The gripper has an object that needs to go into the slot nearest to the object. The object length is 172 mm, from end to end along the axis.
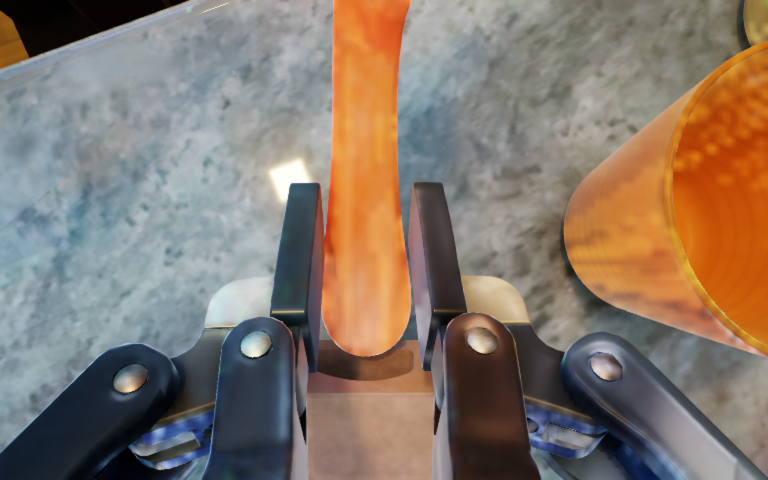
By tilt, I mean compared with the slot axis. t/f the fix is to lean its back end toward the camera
false
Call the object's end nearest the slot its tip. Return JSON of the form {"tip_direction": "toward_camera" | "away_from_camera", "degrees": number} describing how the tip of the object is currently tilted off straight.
{"tip_direction": "away_from_camera", "degrees": 9}
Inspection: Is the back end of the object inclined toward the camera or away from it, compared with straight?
The back end is inclined 9° toward the camera.
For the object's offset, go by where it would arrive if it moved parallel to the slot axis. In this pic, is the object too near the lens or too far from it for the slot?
Too far
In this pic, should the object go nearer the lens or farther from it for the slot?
Nearer
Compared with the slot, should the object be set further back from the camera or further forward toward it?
Further forward
